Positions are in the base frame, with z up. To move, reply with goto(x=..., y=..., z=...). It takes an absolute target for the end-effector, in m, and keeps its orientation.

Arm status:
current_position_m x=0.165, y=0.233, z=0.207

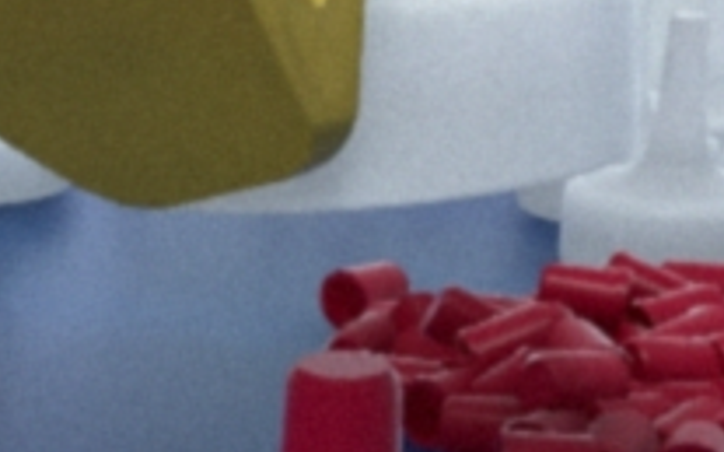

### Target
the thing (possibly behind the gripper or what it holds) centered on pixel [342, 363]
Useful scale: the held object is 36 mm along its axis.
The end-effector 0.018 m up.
goto(x=0.165, y=0.233, z=0.225)
